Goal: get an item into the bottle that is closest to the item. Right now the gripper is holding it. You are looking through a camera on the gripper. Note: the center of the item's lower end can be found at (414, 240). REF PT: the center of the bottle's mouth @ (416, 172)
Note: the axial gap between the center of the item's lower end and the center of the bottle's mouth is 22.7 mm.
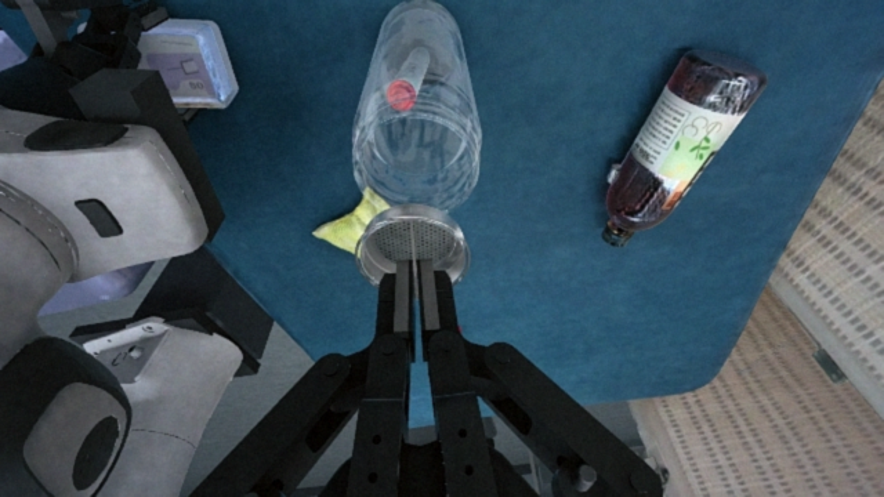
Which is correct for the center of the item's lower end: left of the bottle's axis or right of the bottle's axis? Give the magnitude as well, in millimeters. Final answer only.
Left, 0.1 mm

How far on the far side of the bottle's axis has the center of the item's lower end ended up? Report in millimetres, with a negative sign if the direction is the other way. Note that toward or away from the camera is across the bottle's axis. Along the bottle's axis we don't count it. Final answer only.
22.5

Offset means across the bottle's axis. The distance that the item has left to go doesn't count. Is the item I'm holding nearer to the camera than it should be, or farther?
It's farther than it should be.

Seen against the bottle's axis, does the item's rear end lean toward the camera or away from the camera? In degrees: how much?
Toward, 1°

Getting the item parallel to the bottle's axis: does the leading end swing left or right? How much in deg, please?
Left, 1°
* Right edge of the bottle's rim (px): (473, 175)
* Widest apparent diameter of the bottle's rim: 115 px
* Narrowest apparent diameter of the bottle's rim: 97 px
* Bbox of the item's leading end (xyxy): [366, 203, 460, 272]
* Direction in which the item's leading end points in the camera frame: [-0.02, -0.69, 0.72]
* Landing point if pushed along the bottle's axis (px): (415, 210)
